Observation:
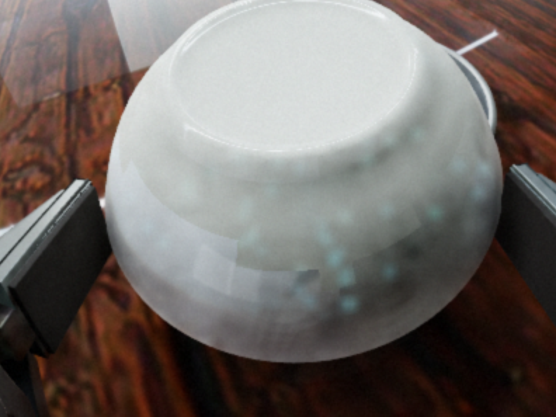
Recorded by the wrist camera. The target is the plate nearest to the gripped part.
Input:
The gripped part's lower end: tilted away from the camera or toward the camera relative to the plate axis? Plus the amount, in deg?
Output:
0°

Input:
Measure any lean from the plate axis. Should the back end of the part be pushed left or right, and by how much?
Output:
Right, 2°

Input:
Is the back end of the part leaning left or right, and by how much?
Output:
Left, 2°

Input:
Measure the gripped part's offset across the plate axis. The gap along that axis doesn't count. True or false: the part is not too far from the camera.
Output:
True
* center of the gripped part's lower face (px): (301, 156)
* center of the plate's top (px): (382, 94)
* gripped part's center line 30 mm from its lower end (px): (292, 61)
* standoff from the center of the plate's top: 9.2 mm
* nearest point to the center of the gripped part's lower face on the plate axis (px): (384, 72)
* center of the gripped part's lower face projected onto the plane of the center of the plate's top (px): (302, 177)
